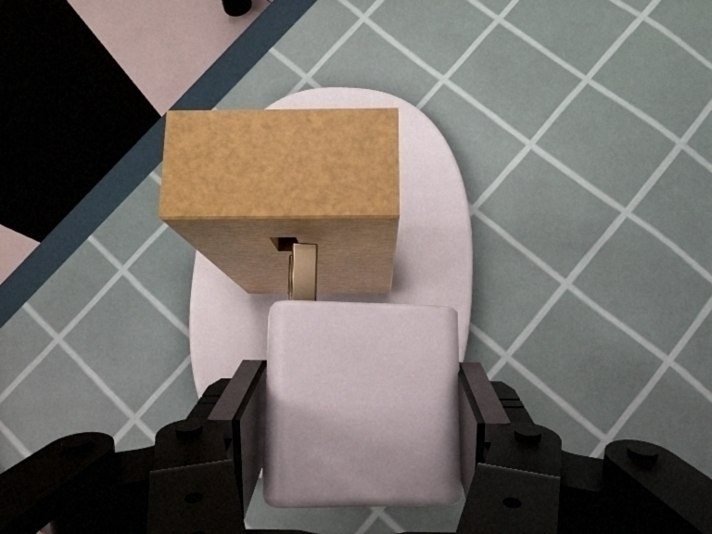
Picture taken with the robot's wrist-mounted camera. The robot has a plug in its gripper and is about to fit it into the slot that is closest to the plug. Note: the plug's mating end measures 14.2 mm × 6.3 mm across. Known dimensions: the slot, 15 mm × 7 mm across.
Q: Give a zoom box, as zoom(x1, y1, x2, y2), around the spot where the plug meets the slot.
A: zoom(160, 200, 420, 460)
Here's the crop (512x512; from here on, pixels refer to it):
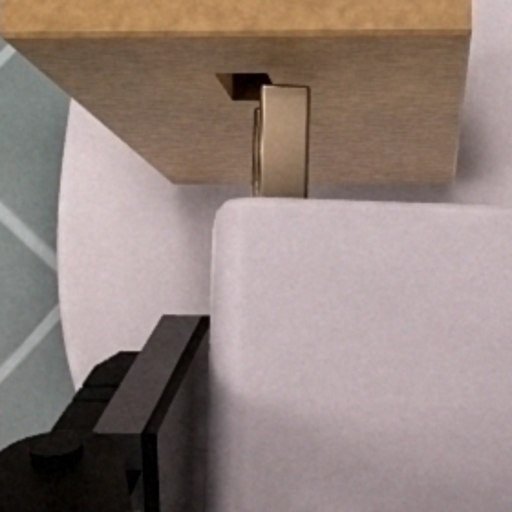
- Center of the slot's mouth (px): (248, 87)
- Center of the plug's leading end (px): (281, 97)
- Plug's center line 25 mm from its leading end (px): (275, 289)
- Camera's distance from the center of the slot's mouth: 16.7 cm
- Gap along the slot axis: 3 mm
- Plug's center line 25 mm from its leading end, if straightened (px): (276, 289)
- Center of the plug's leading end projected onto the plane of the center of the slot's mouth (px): (281, 71)

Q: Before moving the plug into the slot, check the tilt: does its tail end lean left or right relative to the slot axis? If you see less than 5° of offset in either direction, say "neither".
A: neither

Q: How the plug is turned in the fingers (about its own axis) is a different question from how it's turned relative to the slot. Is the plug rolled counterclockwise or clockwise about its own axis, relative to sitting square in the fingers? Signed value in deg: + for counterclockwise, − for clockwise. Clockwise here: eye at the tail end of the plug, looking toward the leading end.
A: -11

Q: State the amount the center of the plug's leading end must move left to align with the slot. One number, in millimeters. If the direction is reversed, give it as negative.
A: 4

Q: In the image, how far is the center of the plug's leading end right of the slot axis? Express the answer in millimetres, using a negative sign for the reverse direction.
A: 4

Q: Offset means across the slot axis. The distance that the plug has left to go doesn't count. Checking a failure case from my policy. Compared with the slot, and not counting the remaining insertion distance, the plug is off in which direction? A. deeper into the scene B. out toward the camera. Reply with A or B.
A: B

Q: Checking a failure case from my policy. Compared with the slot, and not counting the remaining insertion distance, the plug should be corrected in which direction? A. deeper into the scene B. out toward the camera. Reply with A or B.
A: A

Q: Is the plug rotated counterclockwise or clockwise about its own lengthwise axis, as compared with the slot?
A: Clockwise
